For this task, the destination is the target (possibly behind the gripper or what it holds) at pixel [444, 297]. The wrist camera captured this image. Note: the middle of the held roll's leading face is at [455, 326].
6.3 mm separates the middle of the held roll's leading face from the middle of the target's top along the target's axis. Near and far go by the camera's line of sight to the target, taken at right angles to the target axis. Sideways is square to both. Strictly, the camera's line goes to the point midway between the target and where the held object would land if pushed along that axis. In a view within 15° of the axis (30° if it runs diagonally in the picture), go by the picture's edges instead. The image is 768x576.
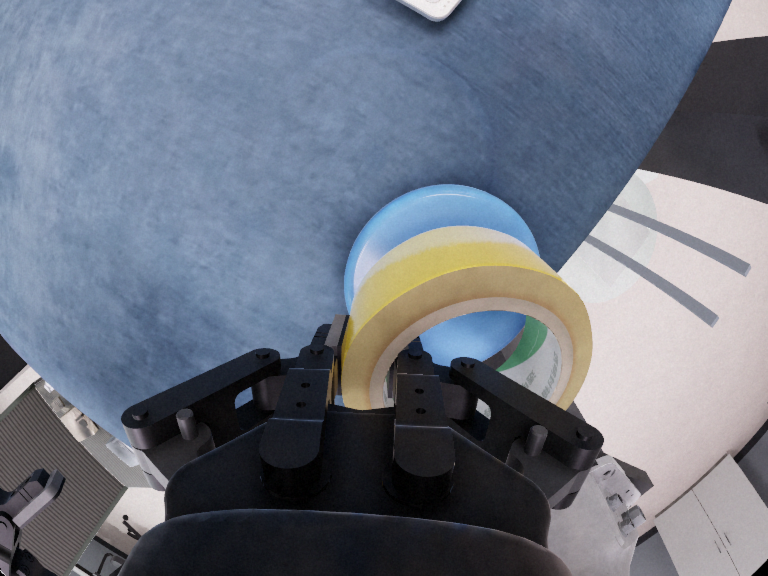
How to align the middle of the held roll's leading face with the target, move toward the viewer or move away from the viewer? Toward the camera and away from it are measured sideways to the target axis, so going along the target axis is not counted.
toward
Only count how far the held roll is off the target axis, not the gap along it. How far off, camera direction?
15 mm too far from the camera.
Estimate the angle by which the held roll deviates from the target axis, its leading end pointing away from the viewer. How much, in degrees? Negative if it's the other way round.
-3
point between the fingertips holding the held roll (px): [367, 340]
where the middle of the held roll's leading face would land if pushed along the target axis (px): [453, 320]
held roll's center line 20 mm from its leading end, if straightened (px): [462, 348]
